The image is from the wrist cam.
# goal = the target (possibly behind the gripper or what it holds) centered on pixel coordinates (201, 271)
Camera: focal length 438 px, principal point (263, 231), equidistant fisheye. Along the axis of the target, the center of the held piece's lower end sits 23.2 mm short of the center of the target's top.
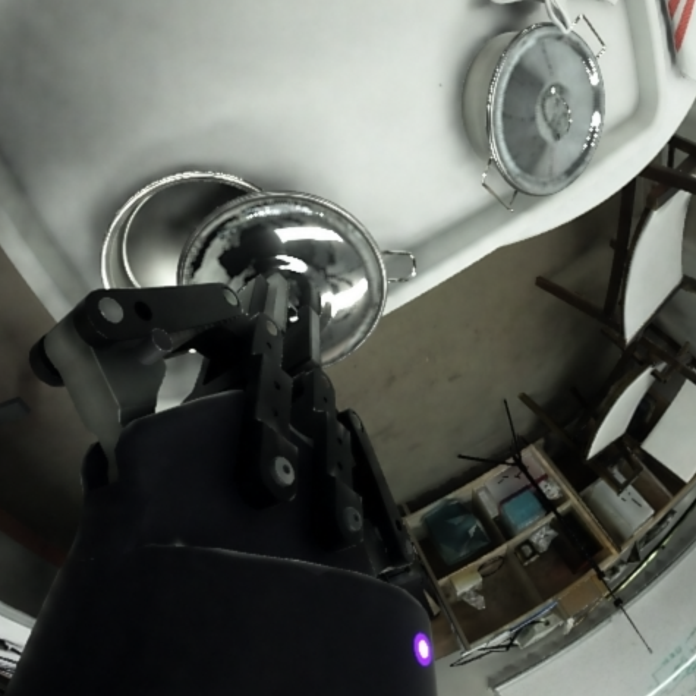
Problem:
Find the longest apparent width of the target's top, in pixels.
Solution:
202
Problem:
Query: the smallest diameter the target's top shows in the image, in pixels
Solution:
180
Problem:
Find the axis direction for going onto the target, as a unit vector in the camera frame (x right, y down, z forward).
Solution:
[-0.18, -0.38, 0.91]
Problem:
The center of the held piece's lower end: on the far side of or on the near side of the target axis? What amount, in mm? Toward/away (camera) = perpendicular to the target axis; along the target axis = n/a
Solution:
8.8 mm to the far side
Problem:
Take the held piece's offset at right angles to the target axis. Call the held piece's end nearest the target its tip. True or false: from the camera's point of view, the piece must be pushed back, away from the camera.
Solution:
False
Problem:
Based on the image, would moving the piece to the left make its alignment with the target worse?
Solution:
No
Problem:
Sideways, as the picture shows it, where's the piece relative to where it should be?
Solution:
Too far right
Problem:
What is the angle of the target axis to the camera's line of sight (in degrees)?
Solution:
28
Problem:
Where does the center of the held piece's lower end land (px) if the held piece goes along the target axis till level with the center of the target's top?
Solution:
(270, 268)
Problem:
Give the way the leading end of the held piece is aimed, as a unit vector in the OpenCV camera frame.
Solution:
[0.08, -0.37, 0.92]
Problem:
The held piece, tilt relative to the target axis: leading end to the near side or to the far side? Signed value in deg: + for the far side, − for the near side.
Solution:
4
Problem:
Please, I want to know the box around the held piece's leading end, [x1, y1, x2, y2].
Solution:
[177, 189, 386, 373]
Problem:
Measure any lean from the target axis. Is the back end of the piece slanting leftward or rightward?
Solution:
It slants leftward.
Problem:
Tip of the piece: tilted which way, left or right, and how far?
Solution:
15° to the right
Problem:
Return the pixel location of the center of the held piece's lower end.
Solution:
(281, 292)
